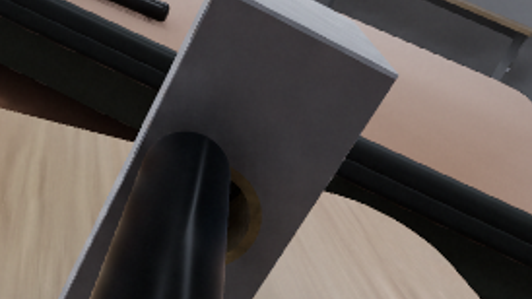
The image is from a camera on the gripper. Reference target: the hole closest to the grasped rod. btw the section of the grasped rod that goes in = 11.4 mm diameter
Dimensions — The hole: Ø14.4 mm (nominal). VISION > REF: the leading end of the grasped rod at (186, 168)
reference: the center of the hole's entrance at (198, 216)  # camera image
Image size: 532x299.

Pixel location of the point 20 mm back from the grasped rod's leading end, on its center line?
(169, 249)

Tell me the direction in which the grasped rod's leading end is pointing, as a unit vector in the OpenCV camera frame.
[0.10, -0.41, 0.91]

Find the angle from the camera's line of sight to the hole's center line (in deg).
28°

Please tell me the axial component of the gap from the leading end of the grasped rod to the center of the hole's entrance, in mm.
4.2 mm

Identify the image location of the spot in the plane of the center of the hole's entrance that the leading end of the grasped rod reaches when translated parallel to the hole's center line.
(189, 156)

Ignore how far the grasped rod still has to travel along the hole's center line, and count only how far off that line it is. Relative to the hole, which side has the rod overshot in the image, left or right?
Left

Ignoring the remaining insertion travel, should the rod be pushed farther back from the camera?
Yes.
